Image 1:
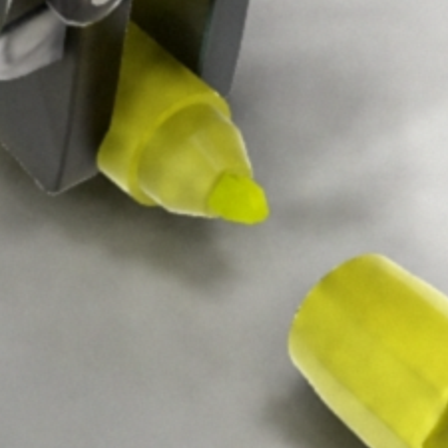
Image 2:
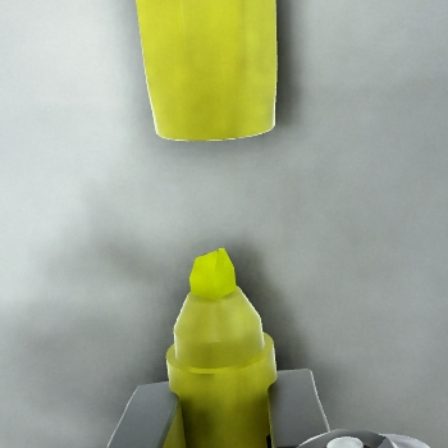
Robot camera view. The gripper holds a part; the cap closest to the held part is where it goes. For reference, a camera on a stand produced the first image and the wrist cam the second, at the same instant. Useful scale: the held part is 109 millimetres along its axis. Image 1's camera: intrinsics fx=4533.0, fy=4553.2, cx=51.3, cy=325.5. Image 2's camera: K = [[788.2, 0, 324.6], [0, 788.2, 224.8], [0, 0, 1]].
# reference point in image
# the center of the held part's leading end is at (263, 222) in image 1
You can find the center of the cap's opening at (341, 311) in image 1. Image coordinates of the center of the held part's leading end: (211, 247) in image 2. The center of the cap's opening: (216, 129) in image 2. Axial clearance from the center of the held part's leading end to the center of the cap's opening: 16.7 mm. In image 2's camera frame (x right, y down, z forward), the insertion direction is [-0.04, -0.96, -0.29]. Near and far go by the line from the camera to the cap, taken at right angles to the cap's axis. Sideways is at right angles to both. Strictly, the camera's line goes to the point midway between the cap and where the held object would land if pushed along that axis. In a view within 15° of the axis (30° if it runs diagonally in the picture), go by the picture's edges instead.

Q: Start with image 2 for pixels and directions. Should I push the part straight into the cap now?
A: Yes. It's lined up and straight, so push it straight in.
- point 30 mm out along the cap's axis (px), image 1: (180, 170)
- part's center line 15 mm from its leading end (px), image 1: (182, 153)
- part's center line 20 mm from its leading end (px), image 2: (225, 374)
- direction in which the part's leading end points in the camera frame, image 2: [-0.06, -0.96, -0.28]
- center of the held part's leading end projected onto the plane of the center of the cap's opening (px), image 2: (201, 131)
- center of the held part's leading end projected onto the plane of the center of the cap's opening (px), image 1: (354, 301)
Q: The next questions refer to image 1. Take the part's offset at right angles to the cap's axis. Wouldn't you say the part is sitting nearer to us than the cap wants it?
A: No
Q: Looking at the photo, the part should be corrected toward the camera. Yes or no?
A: Yes
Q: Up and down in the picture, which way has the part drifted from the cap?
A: Up
